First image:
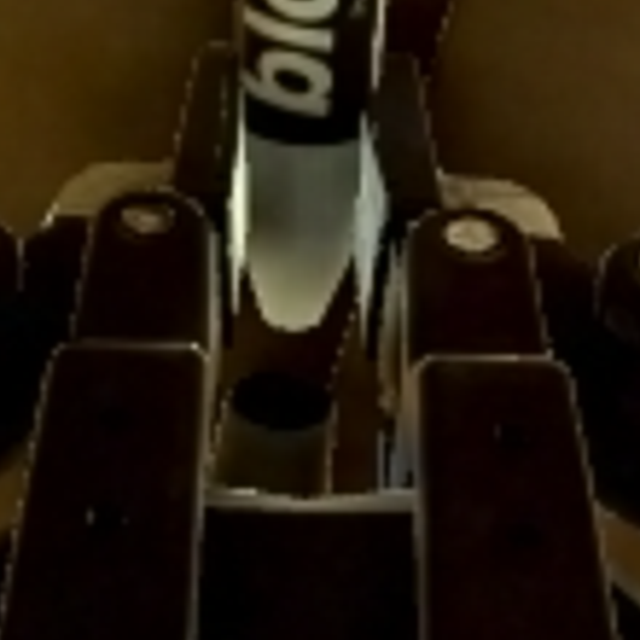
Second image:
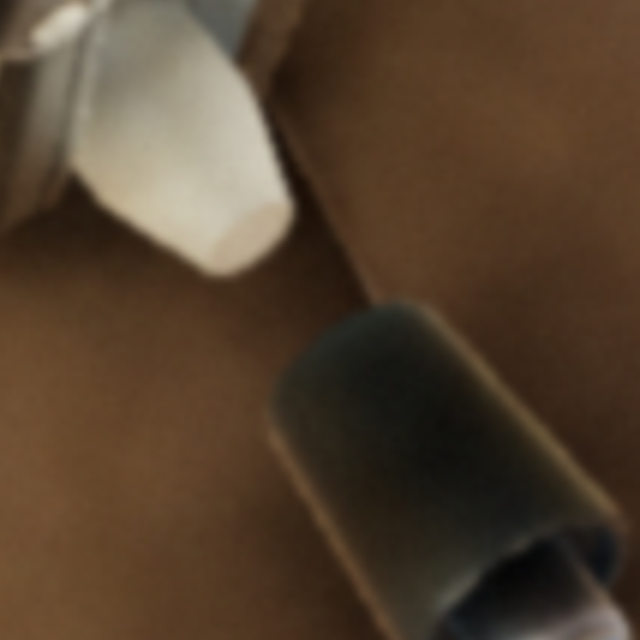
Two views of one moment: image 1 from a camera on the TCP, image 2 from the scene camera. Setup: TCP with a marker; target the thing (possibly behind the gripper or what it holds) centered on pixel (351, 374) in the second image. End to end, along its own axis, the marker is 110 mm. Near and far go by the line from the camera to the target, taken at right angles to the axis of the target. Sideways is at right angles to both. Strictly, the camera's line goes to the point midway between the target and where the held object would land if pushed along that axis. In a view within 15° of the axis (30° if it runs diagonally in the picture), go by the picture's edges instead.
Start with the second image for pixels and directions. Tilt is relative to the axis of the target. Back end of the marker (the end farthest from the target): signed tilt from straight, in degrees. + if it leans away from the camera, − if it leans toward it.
-6°

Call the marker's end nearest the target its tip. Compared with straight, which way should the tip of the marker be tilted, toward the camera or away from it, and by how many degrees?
Toward the camera, 6°

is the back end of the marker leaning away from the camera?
no
